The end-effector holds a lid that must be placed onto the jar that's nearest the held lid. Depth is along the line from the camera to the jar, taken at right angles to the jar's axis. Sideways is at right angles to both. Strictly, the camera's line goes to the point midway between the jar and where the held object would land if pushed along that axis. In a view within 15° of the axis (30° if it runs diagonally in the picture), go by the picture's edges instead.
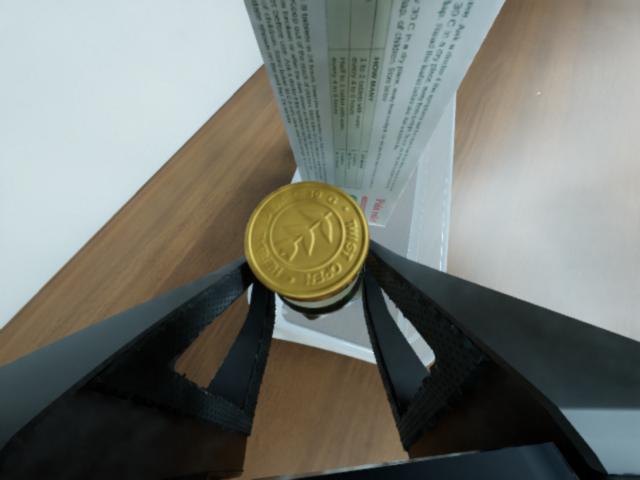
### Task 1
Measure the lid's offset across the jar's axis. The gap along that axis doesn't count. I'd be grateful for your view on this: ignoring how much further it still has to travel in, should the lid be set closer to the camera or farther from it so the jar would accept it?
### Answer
closer
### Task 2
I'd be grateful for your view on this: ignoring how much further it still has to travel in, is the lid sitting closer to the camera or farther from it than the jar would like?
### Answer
farther
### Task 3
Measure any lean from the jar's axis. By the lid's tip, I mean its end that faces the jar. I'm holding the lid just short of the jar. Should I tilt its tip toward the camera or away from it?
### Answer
Toward the camera.
